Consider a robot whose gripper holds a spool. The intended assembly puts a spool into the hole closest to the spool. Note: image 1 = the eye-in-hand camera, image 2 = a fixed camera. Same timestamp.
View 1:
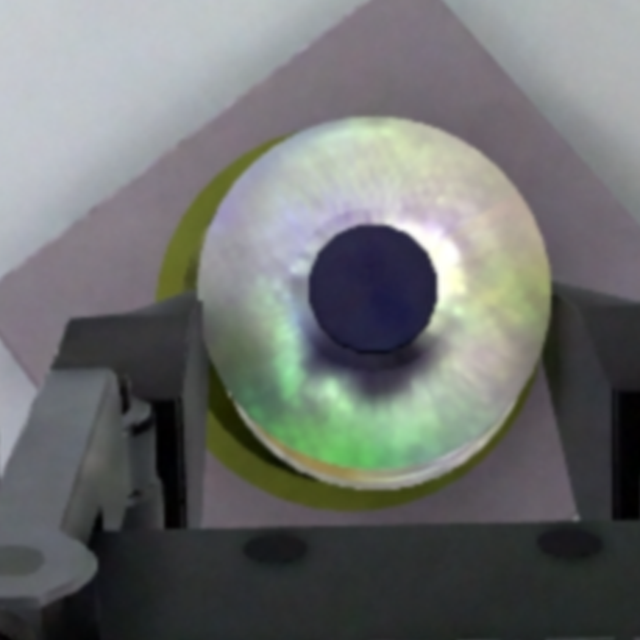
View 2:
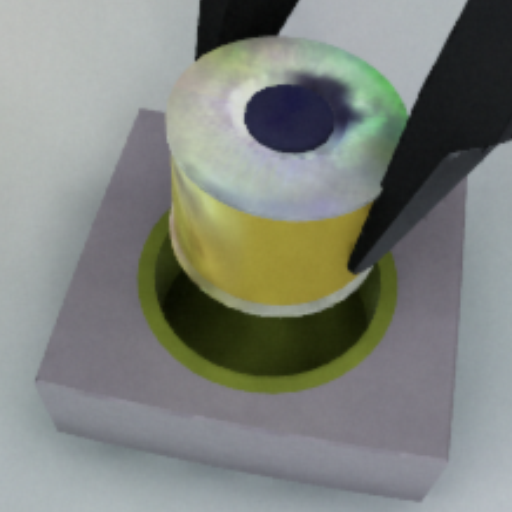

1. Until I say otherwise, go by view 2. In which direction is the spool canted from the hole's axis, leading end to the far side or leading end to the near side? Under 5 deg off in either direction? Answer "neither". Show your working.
Leading end at (275, 226)
20 mm back along its center line: (285, 151)
If it were straight, that would be at (282, 152)
The difference has a component of 1.0 px to the far side
At about 4.71 px/mm, that's 1.0 / 4.71 = 0.2 mm
Its top leans asin(0.2 / 20) = 1° that way, so its leading end points to the near side
Final answer: neither
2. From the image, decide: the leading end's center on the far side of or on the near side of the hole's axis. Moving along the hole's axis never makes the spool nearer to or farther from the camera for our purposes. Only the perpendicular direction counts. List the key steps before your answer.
Leading end at (275, 226), hole at (268, 274)
Gap along the axis ≈ 8.5 mm
Pushed straight in, it lands at (272, 253)
Its miss has a component of 20.7 px to the far side
Scale that way ≈ 4.5 px/mm
Offset = 20.7 / 4.5 = 4.6 mm
Final answer: far side
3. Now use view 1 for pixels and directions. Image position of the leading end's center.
(372, 328)
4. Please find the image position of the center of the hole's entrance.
(348, 311)
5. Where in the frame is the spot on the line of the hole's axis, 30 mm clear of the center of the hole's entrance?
(347, 261)
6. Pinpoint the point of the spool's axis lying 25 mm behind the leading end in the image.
(372, 293)
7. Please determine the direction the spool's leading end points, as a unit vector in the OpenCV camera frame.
[0.07, 0.31, 0.95]
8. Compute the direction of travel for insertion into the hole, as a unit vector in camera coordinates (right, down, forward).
[0.06, 0.33, 0.94]
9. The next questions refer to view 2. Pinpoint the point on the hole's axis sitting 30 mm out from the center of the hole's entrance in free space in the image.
(277, 168)
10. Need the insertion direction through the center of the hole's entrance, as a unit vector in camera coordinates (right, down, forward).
[-0.11, 0.60, 0.79]
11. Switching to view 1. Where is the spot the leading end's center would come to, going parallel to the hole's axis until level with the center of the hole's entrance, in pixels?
(372, 341)
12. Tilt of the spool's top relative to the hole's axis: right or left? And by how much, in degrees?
0 deg
